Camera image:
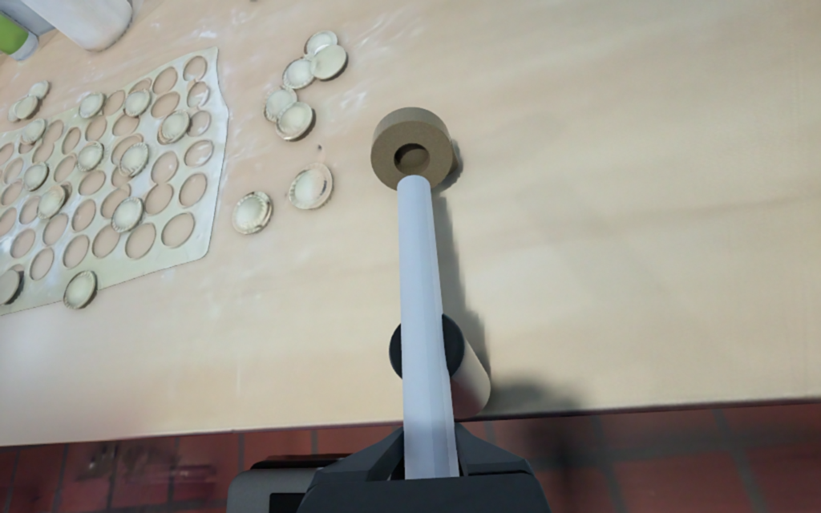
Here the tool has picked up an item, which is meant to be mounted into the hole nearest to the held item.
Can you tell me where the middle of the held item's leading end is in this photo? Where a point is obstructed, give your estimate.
(413, 187)

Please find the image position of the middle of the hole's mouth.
(411, 159)

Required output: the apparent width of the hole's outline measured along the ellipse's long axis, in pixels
36

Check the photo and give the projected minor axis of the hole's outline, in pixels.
32

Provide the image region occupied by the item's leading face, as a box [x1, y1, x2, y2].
[397, 174, 430, 198]

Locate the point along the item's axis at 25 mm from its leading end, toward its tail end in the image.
(415, 212)

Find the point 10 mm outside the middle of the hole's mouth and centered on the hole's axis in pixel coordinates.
(412, 166)

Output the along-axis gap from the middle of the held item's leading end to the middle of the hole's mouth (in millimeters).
33.4

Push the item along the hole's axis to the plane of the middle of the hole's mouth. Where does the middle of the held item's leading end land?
(412, 162)

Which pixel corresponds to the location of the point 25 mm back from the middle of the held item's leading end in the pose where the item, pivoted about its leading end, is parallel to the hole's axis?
(414, 208)

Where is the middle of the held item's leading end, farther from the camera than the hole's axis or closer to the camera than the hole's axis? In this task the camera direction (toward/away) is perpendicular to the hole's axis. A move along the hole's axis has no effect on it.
farther

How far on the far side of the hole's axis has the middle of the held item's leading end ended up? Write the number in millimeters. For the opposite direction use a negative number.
2.8

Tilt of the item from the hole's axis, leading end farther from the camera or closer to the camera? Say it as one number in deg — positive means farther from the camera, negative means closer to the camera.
-9

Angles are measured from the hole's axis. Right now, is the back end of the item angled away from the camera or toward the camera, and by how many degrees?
Away from the camera, 9 degrees
